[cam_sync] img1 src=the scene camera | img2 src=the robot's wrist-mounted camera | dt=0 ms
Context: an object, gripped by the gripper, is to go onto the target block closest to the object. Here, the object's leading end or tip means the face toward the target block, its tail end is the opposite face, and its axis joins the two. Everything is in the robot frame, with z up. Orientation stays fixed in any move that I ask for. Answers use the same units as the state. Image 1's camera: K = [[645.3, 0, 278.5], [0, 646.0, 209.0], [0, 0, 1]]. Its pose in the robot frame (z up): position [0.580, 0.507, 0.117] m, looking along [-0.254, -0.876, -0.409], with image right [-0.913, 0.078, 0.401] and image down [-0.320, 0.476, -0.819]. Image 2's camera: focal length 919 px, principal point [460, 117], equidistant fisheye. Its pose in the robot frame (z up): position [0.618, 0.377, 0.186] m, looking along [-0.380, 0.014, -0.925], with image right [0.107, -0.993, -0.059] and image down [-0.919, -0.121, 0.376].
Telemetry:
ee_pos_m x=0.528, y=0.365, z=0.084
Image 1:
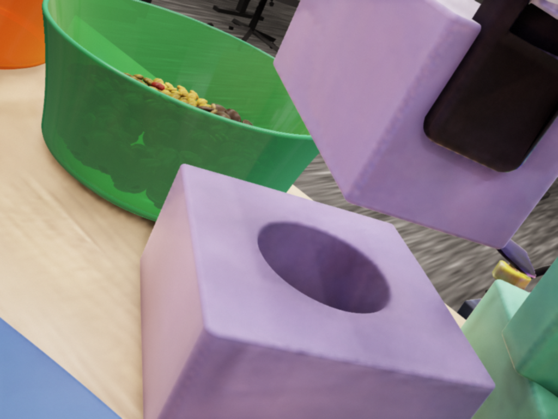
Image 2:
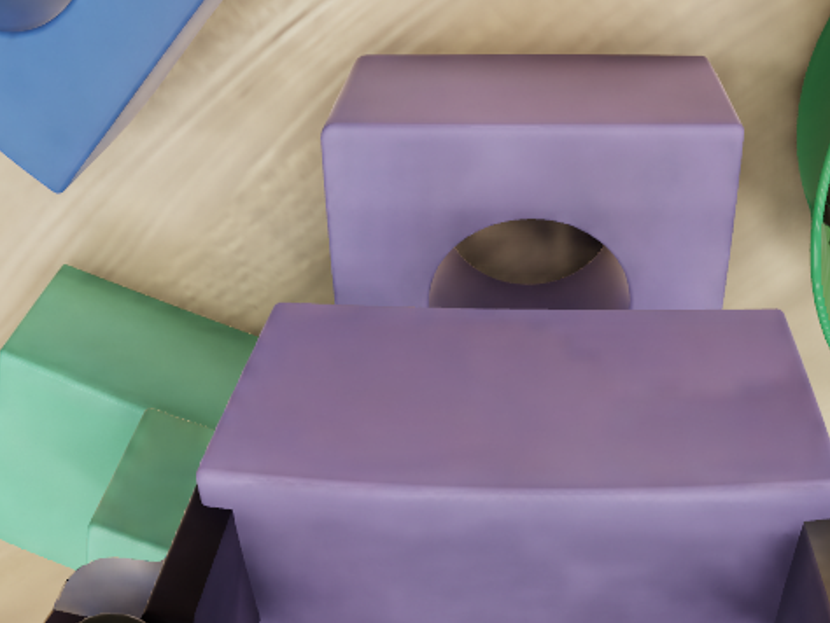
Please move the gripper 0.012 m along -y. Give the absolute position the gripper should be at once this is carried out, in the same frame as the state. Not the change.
x=0.528, y=0.353, z=0.084
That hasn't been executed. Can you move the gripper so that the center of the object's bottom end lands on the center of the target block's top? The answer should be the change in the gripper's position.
x=-0.005, y=-0.002, z=-0.036
